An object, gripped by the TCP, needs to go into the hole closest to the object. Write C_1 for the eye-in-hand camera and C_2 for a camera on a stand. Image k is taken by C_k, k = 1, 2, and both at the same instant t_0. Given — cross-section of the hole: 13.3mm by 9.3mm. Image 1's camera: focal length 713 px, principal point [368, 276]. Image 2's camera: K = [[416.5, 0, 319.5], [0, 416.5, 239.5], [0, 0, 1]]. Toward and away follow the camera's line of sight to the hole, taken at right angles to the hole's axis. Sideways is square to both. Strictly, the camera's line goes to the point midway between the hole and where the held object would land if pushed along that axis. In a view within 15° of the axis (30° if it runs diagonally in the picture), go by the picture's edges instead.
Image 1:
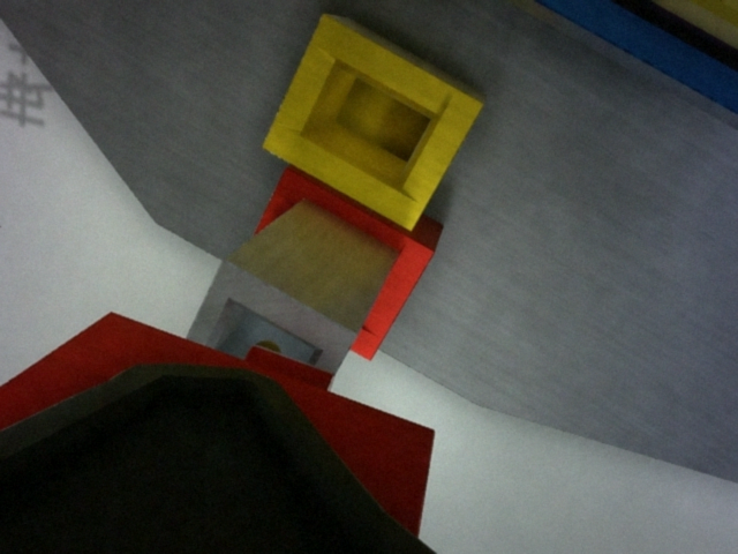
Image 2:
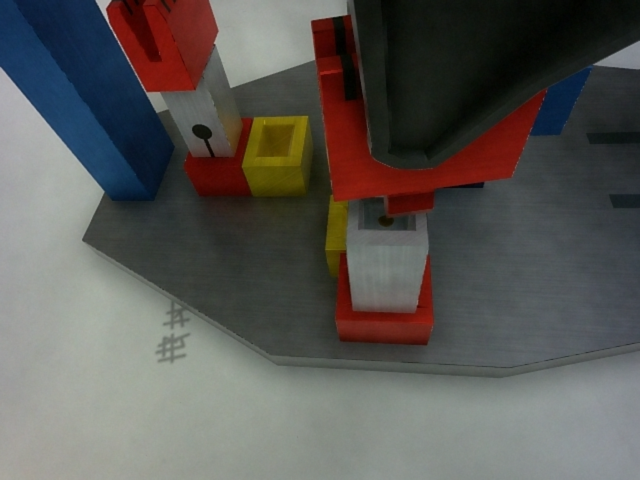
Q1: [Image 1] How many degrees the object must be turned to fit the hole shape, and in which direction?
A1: 10.6° clockwise

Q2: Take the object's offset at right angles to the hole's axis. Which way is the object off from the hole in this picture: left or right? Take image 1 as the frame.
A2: right

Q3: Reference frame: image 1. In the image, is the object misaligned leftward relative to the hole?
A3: No
